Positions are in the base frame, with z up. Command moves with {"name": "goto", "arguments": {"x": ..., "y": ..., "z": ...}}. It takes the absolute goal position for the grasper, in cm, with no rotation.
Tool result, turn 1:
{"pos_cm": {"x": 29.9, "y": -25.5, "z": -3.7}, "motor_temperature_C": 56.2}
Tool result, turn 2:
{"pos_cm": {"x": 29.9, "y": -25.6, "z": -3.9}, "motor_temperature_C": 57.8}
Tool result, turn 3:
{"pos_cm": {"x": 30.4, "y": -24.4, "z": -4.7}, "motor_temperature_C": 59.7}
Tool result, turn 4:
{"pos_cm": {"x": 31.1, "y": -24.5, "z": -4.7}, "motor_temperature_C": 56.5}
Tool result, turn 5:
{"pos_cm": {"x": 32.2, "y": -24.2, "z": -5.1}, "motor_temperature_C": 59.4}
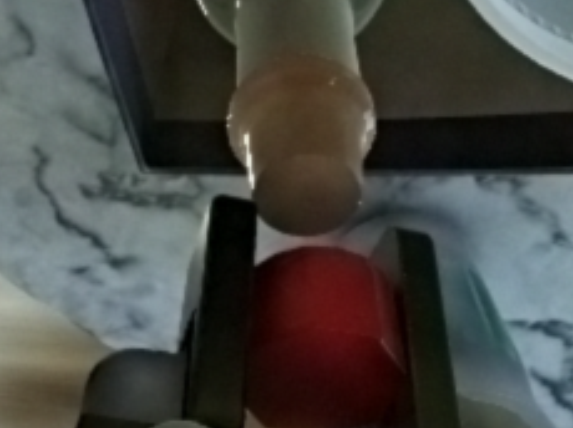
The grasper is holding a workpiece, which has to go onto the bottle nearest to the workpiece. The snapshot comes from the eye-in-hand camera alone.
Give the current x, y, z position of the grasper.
{"x": 32.2, "y": -24.2, "z": -5.1}
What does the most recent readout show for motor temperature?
59.4 C
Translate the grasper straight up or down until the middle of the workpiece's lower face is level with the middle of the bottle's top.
{"name": "goto", "arguments": {"x": 32.2, "y": -24.2, "z": -6.7}}
